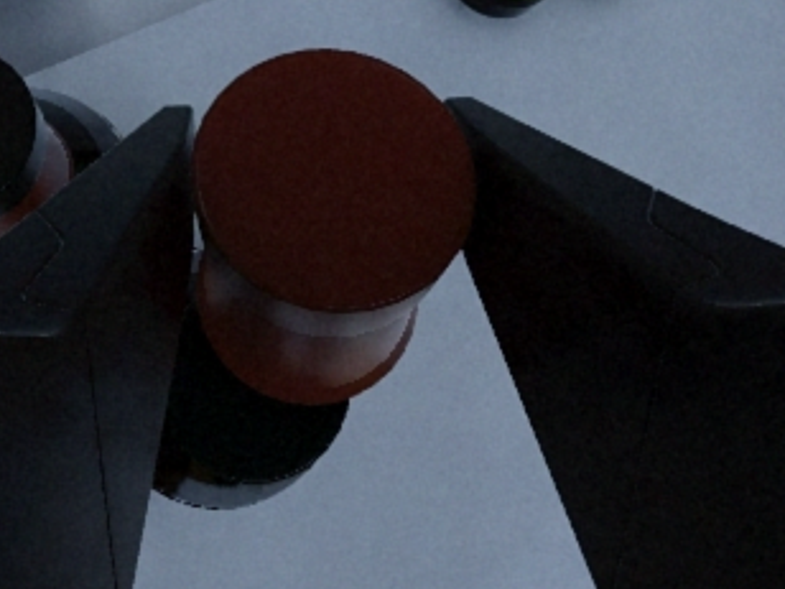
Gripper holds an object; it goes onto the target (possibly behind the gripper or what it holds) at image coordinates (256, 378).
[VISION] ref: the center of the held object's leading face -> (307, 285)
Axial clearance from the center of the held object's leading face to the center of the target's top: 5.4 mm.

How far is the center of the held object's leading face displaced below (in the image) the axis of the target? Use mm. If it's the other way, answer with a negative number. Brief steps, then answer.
Leading end at (307, 285), target at (256, 378)
Gap along the axis ≈ 5.4 mm
Pushed straight on, it lands at (302, 287)
Its miss has a component of 90.5 px toward the top of the picture
Scale that way ≈ 6.15 px/mm
Offset = 90.5 / 6.15 = 14.7 mm
Answer: -14.7
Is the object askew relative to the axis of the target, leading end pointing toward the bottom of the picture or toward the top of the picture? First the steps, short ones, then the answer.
Leading end at (307, 285)
50 mm back along its center line: (334, 191)
If it were straight, that would be at (380, 254)
The difference has a component of 63.2 px toward the top of the picture
At about 8.64 px/mm, that's 63.2 / 8.64 = 7.3 mm
Its back end leans asin(7.3 / 50) = 8° that way, so its leading end points toward the bottom of the picture
Answer: down
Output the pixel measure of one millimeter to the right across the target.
5.7
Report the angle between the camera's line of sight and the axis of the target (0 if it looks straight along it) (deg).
7°
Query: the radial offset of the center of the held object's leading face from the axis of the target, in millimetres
16.8 mm
